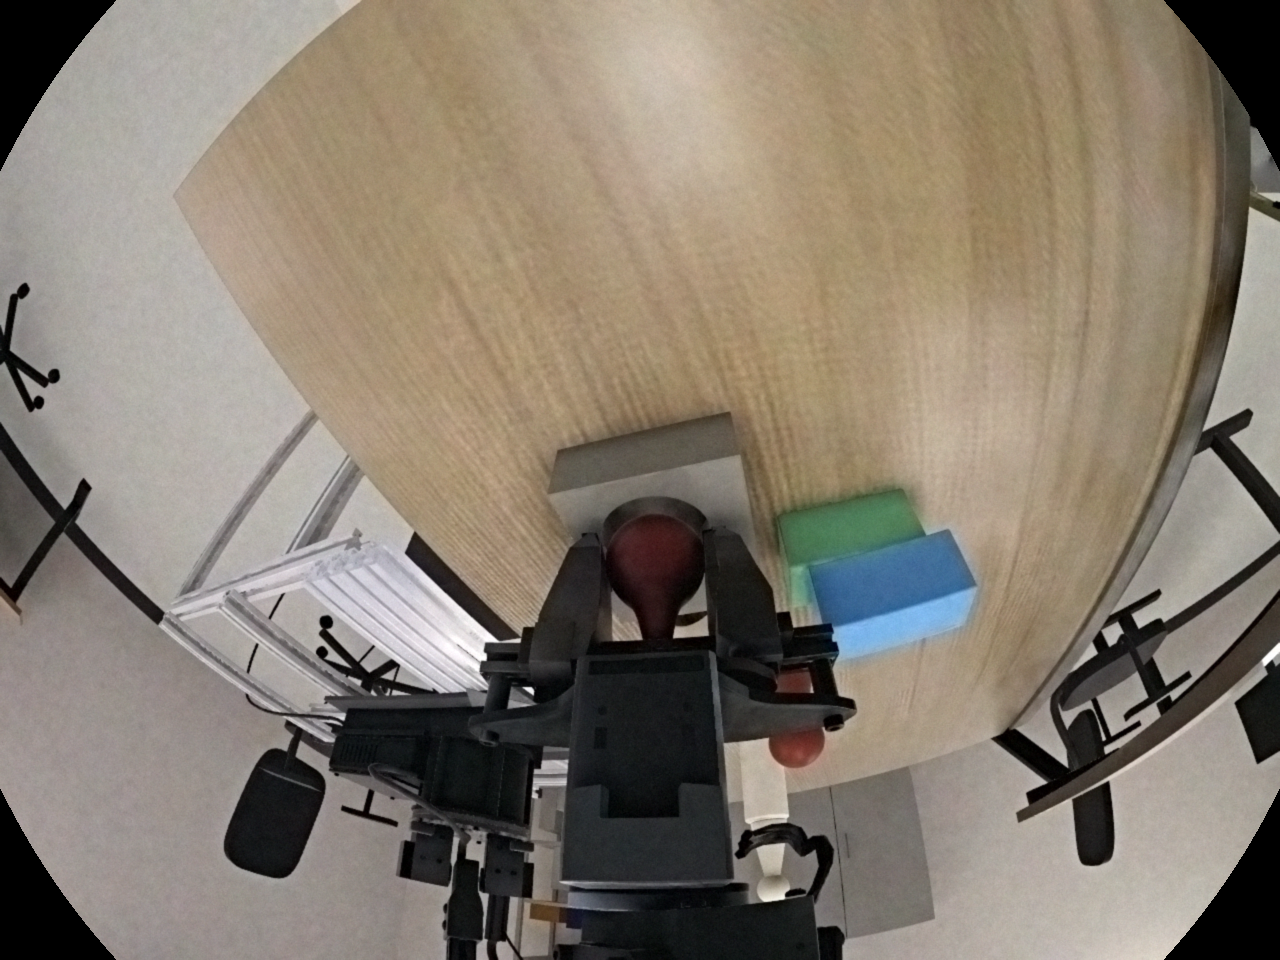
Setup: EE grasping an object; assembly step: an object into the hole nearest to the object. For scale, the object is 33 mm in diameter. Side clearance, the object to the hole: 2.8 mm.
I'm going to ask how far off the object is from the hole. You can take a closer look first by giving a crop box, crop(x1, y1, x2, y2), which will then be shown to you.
crop(580, 430, 840, 690)
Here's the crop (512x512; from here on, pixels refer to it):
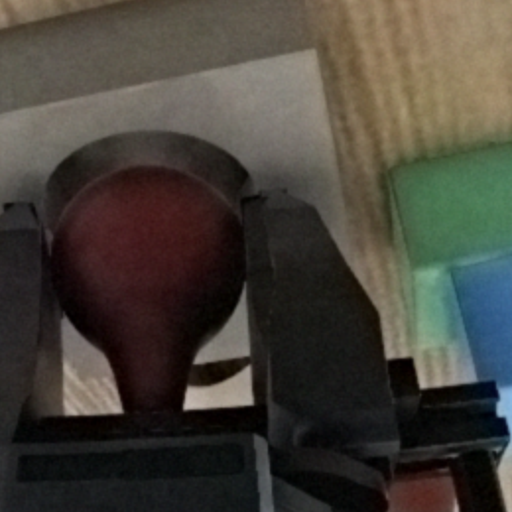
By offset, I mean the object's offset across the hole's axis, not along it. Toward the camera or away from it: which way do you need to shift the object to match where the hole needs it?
Away
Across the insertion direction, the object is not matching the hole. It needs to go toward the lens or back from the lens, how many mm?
Back from the lens, 1.8 mm.
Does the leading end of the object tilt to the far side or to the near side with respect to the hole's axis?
far side
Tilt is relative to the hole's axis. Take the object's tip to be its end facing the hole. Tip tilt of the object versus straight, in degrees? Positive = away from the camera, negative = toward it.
+3°
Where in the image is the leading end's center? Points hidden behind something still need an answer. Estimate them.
[147, 223]
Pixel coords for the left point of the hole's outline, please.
[42, 209]
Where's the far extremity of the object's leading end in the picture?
[148, 279]
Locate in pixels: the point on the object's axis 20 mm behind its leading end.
[150, 311]
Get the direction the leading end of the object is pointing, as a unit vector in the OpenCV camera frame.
[0.00, -0.61, 0.79]
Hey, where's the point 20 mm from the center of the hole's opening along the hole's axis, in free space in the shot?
[150, 298]
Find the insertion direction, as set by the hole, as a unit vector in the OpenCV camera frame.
[0.02, -0.66, 0.75]
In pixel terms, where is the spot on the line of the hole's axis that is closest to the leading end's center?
[150, 230]
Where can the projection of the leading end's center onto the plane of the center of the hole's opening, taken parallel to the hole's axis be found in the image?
[147, 202]
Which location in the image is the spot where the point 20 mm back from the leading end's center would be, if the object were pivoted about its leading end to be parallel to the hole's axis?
[147, 316]
